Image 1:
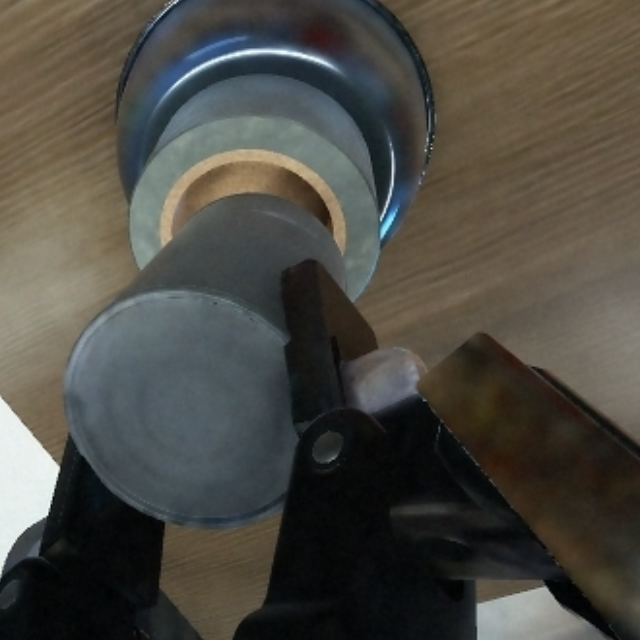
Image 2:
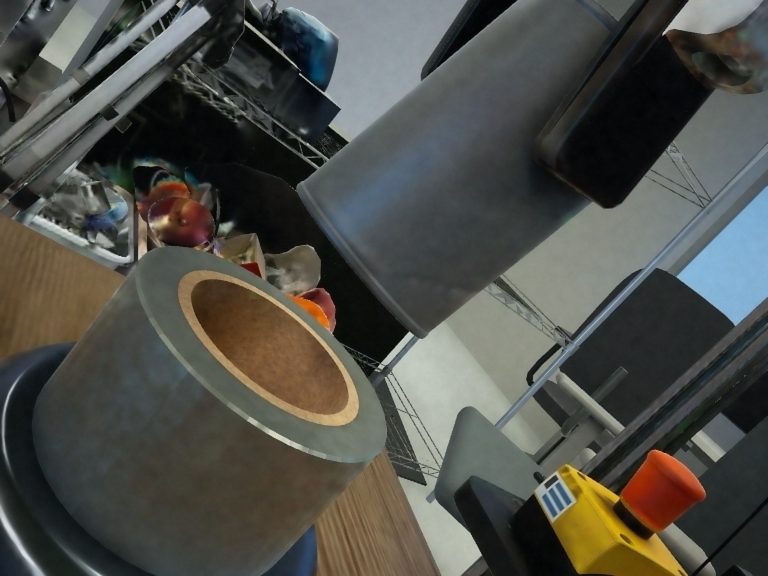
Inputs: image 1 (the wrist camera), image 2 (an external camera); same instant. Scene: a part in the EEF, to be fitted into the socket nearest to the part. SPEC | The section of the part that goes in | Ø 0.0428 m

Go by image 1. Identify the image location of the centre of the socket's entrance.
(251, 236)

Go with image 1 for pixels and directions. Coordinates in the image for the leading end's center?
(255, 279)

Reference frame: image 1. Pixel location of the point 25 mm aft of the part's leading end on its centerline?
(235, 320)

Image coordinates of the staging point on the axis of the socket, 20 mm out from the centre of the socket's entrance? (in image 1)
(245, 273)

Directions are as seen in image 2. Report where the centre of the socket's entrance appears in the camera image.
(274, 343)

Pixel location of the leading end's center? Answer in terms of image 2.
(360, 263)

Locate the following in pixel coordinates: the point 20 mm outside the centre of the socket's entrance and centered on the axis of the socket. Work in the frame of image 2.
(328, 279)

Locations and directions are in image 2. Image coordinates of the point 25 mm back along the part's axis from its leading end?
(449, 189)

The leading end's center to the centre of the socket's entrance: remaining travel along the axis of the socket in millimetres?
28 mm

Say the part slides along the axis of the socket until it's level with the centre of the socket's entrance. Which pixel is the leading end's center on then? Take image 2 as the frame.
(281, 355)

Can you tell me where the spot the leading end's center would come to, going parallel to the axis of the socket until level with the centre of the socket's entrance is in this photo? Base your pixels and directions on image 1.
(263, 227)

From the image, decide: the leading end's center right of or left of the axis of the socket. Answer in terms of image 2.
right

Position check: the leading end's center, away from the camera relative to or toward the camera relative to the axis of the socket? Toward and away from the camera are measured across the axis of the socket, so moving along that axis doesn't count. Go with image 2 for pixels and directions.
toward

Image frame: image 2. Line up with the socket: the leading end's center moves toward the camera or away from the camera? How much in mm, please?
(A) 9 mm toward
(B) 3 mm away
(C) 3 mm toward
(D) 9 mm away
B

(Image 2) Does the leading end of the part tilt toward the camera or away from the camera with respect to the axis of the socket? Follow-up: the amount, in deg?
toward, 6 degrees

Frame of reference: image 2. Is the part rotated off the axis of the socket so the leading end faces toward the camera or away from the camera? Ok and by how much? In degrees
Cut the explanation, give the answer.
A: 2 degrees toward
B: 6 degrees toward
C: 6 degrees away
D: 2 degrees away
B

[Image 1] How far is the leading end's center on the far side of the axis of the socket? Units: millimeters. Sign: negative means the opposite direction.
-3

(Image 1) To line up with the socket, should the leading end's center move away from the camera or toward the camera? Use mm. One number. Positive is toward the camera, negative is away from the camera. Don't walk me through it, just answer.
-3

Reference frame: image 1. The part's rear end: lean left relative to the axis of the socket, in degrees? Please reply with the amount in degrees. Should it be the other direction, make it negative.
7
